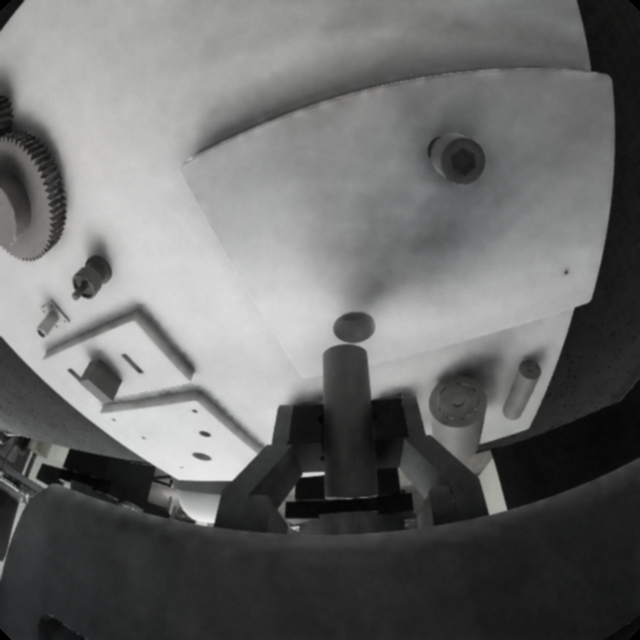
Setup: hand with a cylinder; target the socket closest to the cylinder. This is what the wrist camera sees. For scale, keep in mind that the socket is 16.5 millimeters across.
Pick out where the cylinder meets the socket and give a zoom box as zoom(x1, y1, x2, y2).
zoom(190, 280, 450, 540)
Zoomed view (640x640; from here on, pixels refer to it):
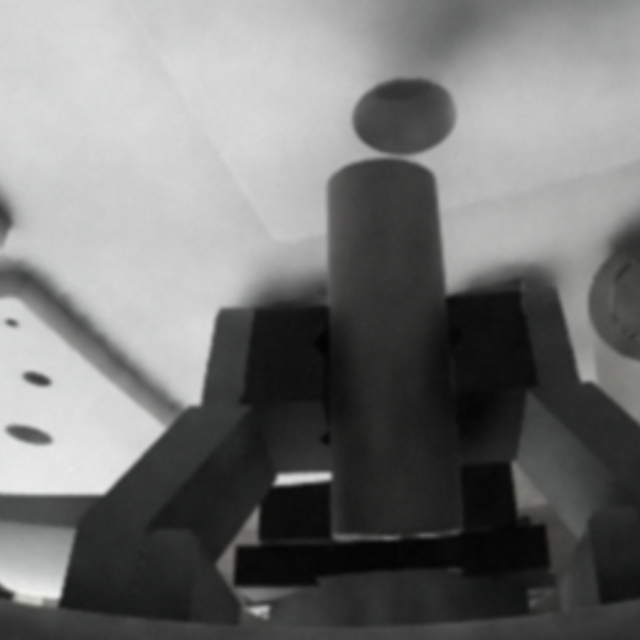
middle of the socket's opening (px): (405, 118)
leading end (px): (381, 183)
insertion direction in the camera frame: [0.00, -0.66, 0.75]
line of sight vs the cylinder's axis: 62.3°
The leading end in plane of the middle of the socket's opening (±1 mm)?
no
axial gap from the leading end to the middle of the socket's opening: 15.4 mm
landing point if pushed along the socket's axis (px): (375, 110)
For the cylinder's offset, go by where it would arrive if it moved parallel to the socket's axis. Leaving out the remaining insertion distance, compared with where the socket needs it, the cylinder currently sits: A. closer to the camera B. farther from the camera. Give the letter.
A
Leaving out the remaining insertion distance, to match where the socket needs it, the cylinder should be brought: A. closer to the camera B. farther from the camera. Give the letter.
B
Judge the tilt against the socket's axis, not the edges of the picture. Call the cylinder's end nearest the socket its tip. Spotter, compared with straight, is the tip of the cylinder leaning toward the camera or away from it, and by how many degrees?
Toward the camera, 14.1°
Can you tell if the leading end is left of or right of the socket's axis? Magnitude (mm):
4.6 mm left
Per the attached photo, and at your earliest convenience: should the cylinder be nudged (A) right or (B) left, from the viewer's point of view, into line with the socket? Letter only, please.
A
